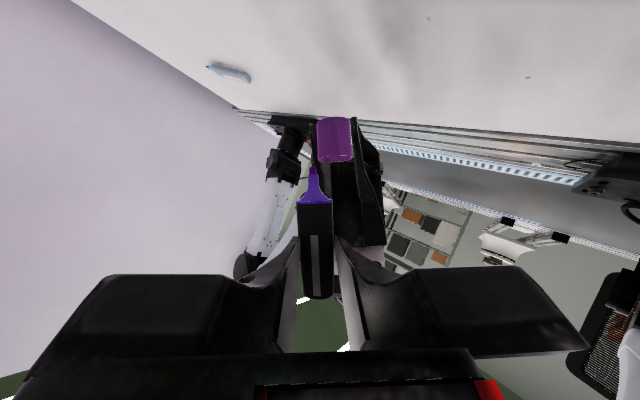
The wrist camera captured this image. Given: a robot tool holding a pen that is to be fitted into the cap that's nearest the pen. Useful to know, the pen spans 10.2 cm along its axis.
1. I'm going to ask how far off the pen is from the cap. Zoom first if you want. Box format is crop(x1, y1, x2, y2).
crop(250, 110, 380, 240)
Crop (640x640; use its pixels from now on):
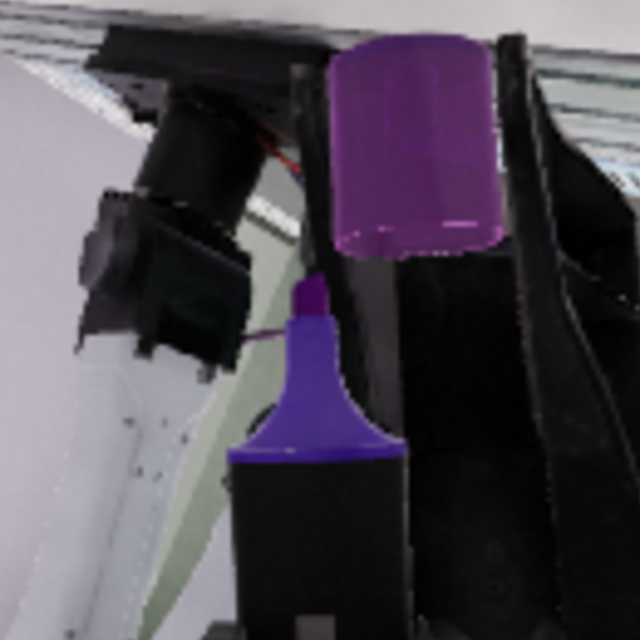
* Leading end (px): (308,273)
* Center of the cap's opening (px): (419,241)
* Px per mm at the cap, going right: 6.3
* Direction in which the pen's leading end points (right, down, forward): [-0.04, -1.00, -0.08]
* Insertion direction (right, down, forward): [-0.05, -0.99, 0.09]
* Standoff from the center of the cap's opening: 6.2 mm
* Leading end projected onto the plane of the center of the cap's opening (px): (307,233)
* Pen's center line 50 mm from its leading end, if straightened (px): (324,607)
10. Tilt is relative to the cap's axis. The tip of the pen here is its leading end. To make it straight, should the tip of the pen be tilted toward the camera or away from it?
The tip should be tilted 10° away from the camera.
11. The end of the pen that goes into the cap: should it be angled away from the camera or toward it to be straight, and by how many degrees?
Away from the camera, 10°
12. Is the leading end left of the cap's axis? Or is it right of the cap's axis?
Left
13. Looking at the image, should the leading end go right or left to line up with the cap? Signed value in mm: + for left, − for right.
-17.3
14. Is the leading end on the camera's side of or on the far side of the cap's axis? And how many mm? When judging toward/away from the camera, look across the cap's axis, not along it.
Unclear from this view: probably between 16.0 mm to the camera's side and 5.0 mm to the camera's side. A closer look or another angle would help.
